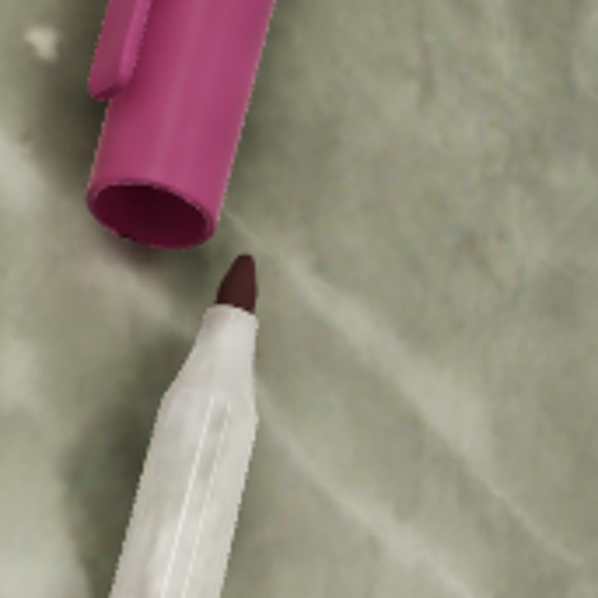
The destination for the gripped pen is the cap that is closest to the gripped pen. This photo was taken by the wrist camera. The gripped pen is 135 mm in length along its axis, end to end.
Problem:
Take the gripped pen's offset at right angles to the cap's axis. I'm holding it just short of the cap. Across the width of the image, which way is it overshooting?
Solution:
To the right.

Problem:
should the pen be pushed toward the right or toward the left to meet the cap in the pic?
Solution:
toward the left

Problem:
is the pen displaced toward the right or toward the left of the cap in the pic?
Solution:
toward the right

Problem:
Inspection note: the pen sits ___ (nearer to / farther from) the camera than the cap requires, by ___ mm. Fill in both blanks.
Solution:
Farther from, 1.7 mm

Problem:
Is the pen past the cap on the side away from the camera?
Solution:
Yes

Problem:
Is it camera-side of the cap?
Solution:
No.
